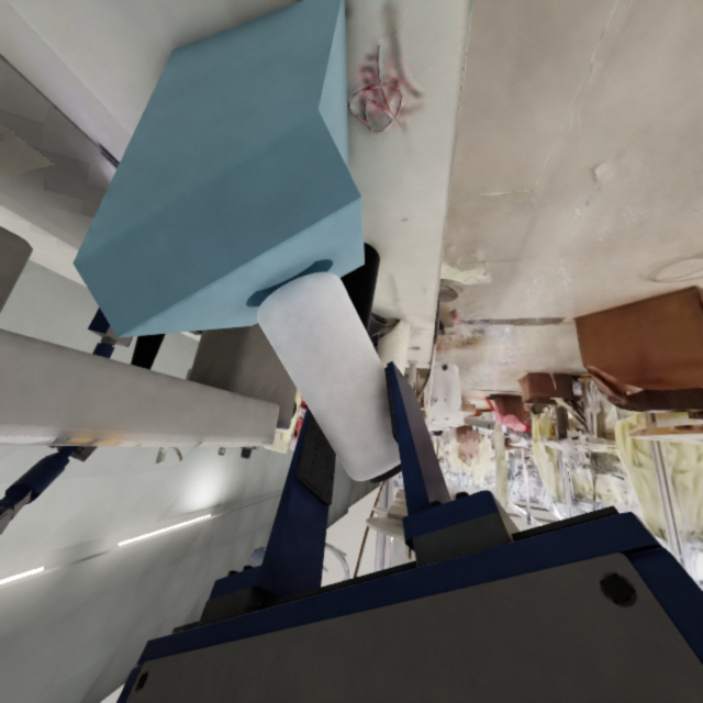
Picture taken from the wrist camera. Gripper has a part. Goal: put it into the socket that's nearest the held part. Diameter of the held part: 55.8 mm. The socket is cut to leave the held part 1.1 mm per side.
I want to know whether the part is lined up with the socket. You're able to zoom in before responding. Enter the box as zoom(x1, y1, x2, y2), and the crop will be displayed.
zoom(110, 230, 440, 560)
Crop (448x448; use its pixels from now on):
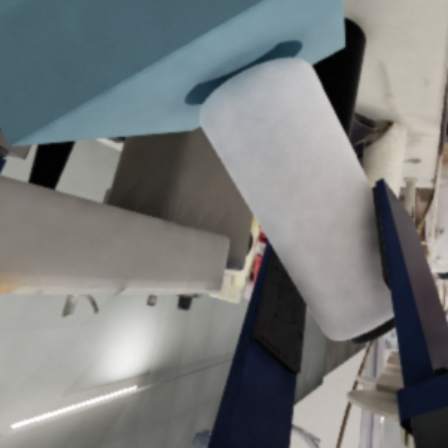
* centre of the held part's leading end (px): (254, 91)
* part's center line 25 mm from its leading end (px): (280, 138)
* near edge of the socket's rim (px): (237, 59)
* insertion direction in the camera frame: [-0.46, -0.88, -0.09]
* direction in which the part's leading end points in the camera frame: [-0.48, -0.87, 0.13]
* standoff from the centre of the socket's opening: 8 mm
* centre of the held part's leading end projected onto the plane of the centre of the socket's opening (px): (245, 74)
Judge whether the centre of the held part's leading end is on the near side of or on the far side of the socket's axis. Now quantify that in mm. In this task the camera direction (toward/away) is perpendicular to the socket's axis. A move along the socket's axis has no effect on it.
Unclear from this view: somewhere between 7 mm to the near side and 6 mm to the far side. A closer look or another angle would help.
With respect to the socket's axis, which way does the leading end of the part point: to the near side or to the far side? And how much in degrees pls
13° to the far side
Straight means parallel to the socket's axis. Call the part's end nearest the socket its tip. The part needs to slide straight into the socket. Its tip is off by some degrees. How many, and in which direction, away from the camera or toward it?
13 degrees, away from the camera.
